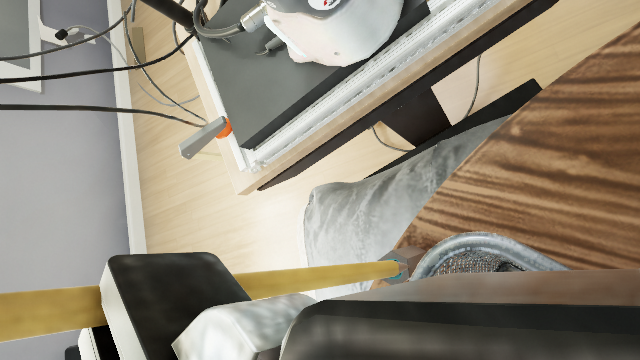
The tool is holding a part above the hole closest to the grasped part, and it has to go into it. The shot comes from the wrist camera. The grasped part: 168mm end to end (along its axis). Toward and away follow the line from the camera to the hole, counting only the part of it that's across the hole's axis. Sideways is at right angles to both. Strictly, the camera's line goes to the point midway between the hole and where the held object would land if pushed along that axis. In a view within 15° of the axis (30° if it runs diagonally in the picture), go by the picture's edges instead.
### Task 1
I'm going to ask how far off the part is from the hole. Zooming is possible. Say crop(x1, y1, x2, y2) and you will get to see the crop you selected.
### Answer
crop(350, 210, 450, 310)
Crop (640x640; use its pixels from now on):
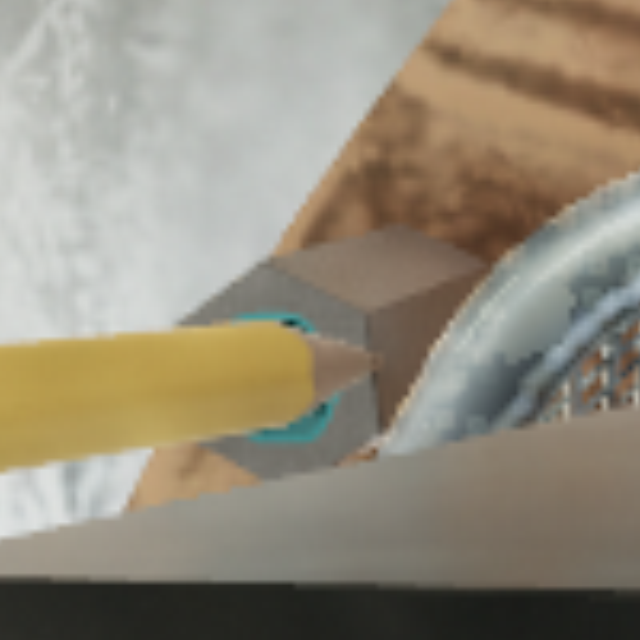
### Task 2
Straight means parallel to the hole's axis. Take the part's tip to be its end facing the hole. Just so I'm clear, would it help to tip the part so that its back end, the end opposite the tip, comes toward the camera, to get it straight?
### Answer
Yes
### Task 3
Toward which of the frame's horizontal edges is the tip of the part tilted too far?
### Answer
Toward the bottom edge
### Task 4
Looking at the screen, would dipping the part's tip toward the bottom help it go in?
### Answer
No
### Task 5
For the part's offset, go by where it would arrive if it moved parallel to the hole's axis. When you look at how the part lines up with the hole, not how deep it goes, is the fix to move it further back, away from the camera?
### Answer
Yes
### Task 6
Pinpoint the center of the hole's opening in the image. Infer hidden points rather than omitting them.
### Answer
(274, 377)
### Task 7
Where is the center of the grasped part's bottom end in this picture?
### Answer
(376, 360)
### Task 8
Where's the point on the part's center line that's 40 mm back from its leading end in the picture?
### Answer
(91, 395)
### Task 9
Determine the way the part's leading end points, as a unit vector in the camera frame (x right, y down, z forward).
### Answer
[0.64, 0.15, 0.76]
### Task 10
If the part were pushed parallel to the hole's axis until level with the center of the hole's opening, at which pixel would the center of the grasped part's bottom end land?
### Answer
(380, 358)
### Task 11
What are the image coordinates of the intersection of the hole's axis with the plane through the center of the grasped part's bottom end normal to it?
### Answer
(270, 379)
